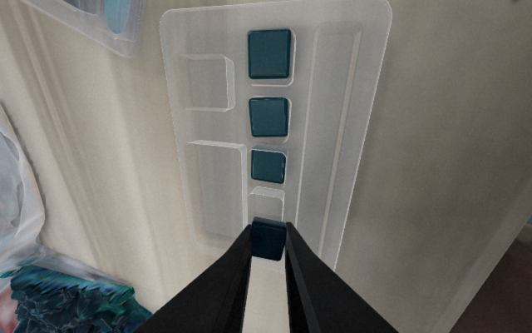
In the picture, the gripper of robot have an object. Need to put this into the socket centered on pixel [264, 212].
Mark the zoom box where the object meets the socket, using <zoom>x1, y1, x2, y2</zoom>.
<zoom>200, 160, 300, 260</zoom>
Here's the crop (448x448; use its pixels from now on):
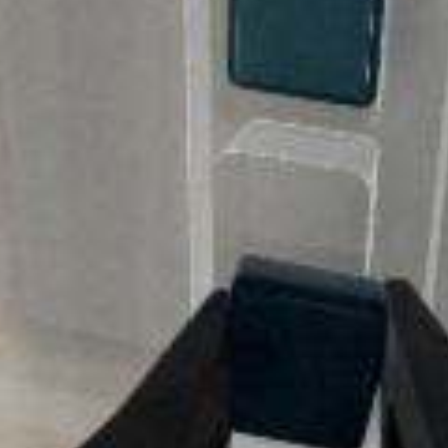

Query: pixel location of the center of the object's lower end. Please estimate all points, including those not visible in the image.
(298, 332)

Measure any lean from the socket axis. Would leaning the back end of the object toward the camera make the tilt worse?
Yes

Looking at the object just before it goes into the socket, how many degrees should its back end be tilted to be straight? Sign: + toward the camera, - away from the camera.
-17°

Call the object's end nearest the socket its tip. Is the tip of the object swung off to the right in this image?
No.

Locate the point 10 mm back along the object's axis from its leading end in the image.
(297, 373)

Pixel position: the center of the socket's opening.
(287, 235)

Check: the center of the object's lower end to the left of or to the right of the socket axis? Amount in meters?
right, 0.0062 m

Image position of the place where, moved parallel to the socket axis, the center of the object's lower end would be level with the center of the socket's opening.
(311, 296)

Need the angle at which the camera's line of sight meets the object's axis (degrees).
28°

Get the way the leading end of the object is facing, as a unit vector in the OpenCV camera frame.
[0.01, -0.14, 0.99]

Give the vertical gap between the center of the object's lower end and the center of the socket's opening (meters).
0.0074 m

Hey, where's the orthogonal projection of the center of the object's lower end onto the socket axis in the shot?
(273, 268)

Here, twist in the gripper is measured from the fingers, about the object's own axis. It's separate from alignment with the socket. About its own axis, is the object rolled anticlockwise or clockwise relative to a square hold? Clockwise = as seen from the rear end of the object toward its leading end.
clockwise

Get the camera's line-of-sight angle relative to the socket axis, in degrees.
38°

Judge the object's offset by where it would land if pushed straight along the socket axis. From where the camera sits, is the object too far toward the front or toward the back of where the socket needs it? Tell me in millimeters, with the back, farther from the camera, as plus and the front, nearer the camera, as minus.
+8.1 mm

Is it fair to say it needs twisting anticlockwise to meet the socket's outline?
Yes

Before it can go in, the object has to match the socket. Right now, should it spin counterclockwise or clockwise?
counterclockwise

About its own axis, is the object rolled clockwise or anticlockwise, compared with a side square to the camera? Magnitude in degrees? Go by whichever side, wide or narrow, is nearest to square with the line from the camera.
clockwise, 11°
